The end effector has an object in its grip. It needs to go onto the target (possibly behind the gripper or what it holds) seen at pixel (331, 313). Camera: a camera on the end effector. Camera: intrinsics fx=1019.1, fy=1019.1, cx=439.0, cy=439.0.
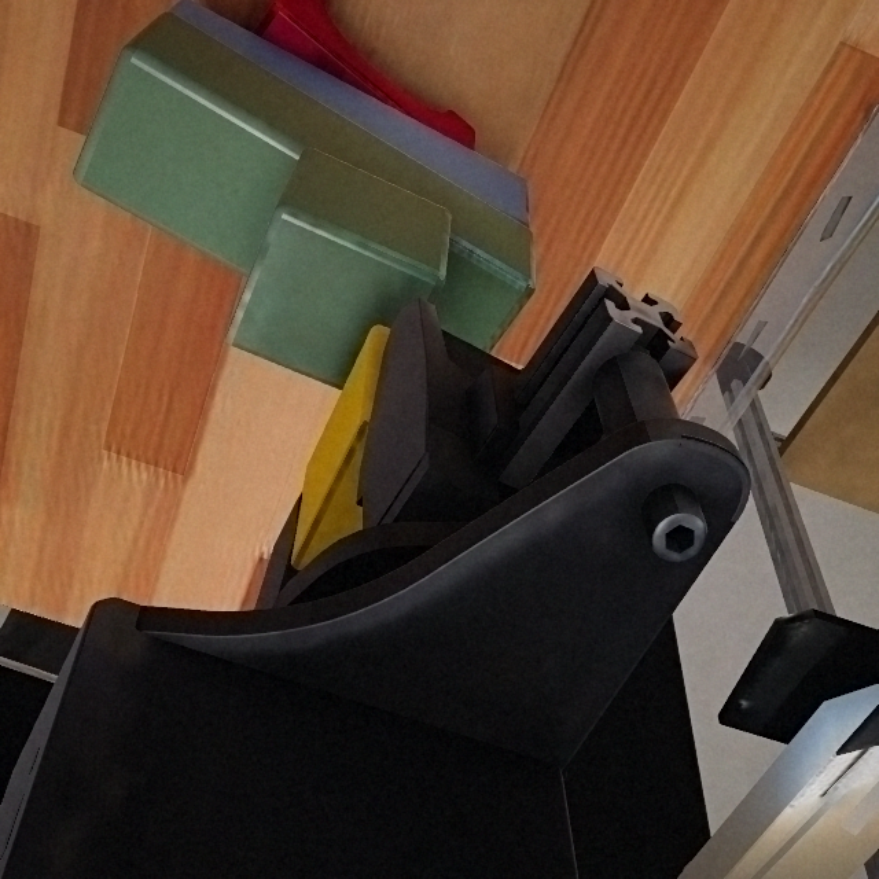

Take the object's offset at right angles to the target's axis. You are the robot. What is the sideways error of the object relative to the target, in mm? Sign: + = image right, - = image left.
+18.7 mm
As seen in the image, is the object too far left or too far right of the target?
Too far right
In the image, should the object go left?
Yes
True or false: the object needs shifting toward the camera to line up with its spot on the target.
True
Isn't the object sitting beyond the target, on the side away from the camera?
Yes
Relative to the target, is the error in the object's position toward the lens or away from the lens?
Away from the lens
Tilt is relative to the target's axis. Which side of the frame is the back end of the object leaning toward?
Right
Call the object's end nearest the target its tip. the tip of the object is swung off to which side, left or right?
left
